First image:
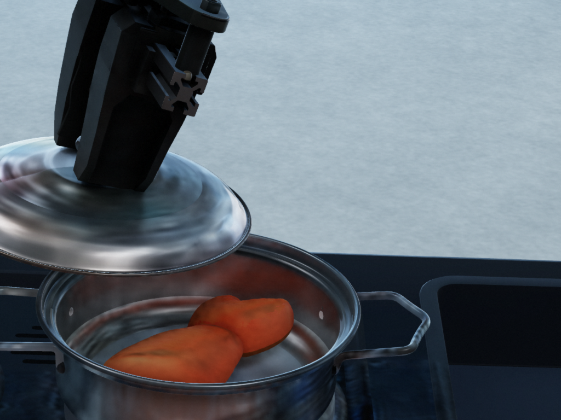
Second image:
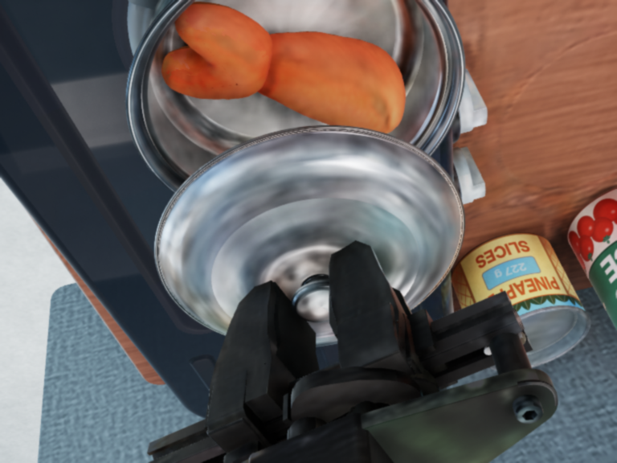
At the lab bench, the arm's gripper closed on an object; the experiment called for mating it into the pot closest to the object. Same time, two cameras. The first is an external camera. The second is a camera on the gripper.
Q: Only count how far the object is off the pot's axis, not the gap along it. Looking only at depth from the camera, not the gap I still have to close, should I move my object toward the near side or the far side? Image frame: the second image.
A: Toward the near side.
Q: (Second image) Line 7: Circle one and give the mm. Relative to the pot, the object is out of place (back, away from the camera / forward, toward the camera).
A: Back, away from the camera, 32.2 mm
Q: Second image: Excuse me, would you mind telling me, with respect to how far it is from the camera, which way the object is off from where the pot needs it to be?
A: Too far from the camera
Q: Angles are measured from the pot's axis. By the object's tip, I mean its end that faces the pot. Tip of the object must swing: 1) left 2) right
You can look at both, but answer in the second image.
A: 1
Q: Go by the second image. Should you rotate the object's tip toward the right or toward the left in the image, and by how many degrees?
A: Toward the left, 2°
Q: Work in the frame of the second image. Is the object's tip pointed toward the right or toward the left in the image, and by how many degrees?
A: Toward the right, 2°
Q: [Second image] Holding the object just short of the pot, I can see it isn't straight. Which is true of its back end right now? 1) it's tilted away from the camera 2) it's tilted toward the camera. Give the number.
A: 2
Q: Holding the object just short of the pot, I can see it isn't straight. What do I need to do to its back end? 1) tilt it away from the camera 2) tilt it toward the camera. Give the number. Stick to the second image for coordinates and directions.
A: 1
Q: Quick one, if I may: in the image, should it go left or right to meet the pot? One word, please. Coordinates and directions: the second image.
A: right
